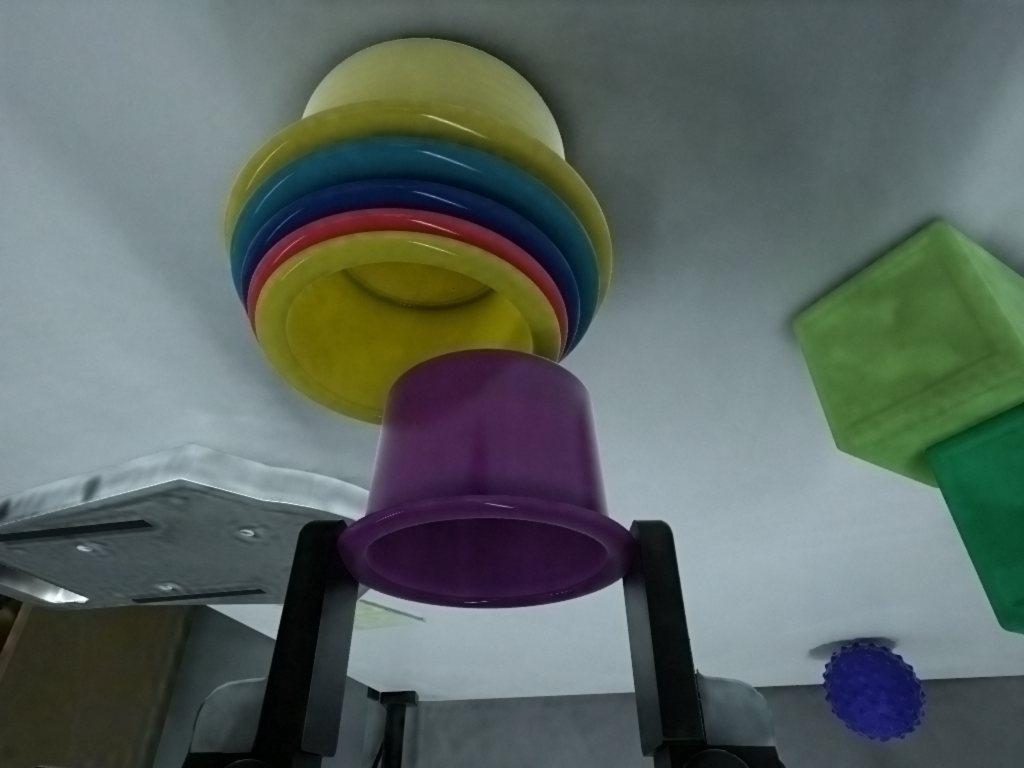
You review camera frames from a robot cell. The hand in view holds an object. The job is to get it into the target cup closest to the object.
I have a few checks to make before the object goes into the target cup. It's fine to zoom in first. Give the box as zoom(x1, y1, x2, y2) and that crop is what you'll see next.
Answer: zoom(250, 50, 860, 660)
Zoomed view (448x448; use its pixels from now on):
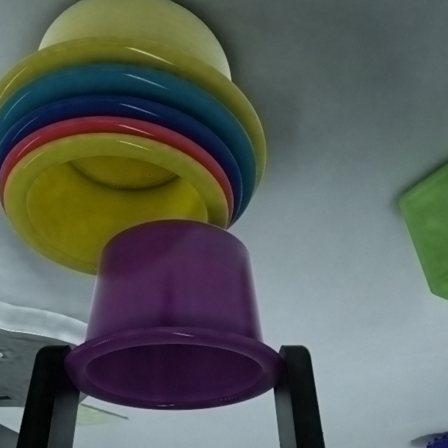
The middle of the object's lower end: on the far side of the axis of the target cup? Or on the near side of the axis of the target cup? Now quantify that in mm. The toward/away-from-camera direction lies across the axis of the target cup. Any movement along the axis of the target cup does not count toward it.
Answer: 13.3 mm to the far side
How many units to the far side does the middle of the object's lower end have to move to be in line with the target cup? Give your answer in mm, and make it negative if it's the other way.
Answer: -13.3
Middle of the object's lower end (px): (176, 260)
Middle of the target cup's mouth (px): (118, 224)
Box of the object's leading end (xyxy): [103, 215, 248, 295]
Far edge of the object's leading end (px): (170, 295)
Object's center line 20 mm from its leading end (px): (175, 316)
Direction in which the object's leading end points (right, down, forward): [-0.01, -0.82, 0.58]
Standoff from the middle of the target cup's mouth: 2.8 mm
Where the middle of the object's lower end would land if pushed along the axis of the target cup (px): (176, 253)
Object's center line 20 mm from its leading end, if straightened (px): (175, 316)
